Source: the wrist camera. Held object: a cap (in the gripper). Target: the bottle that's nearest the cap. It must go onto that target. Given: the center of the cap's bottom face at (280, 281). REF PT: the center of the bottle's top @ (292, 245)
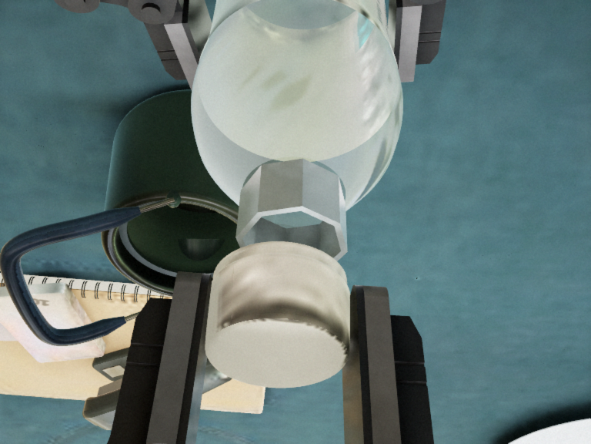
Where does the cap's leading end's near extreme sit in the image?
(281, 240)
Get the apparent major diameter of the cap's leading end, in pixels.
134
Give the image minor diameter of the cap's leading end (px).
77
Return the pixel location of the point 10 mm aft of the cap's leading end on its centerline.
(278, 320)
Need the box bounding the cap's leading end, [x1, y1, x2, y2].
[213, 240, 347, 317]
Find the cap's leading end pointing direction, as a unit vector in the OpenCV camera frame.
[0.02, -0.77, 0.64]
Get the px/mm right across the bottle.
4.4
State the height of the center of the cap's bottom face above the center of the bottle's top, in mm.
7.5
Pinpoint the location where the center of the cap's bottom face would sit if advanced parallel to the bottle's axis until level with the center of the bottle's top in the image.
(281, 255)
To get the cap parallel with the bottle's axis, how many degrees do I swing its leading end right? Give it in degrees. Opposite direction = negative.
0
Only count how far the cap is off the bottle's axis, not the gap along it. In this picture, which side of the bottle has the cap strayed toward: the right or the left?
It has strayed toward the left.
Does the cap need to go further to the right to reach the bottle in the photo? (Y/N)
Y
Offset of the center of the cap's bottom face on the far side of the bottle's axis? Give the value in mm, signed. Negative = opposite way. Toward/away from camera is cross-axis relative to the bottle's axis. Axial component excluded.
4.0
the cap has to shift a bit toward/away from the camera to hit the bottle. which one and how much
toward, 4.0 mm
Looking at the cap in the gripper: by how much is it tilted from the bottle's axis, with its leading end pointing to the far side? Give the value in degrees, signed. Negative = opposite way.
-3
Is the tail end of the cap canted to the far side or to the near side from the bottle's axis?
far side
